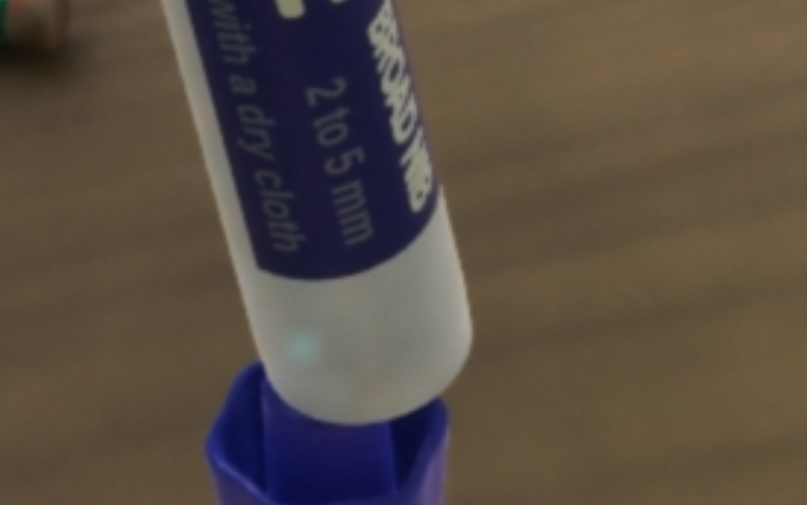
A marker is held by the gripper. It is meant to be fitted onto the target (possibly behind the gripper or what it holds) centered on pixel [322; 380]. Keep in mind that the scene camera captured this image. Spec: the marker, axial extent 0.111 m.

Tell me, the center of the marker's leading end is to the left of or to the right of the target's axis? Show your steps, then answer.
Lower end at x=368, y=345, target at x=322, y=380
Gap along the axis ≈ 2.2 mm
Pushed straight on, it lands at x=369, y=364
Its miss has a component of 47.7 px to the right
Scale that way ≈ 12.44 px/mm
Offset = 47.7 / 12.44 = 3.8 mm
Answer: Right
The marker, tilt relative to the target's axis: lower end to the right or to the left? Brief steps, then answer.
Lower end at x=368, y=345
30 mm back along its center line: x=302, y=89
If it were straight, that would be at x=349, y=79
The difference has a component of 47.9 px to the left
At about 12.91 px/mm, that's 47.9 / 12.91 = 3.7 mm
Its rear end leans asin(3.7 / 30) = 7° that way, so its lower end points to the right
Answer: Right
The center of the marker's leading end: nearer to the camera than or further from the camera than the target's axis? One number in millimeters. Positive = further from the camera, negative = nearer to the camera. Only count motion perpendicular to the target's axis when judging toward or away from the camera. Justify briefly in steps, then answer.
Lower end at x=368, y=345, target at x=322, y=380
Gap along the axis ≈ 2.2 mm
Pushed straight on, it lands at x=369, y=364
Its miss has a component of 12.0 px further from the camera
Scale that way ≈ 9.06 px/mm
Offset = 12.0 / 9.06 = 1.3 mm
Answer: 1.3
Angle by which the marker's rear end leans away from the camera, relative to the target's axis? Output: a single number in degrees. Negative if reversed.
-1
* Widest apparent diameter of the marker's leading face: 212 px
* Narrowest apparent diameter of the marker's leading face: 155 px
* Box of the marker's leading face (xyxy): [264, 267, 472, 425]
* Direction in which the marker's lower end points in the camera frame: [0.18, 0.68, 0.71]
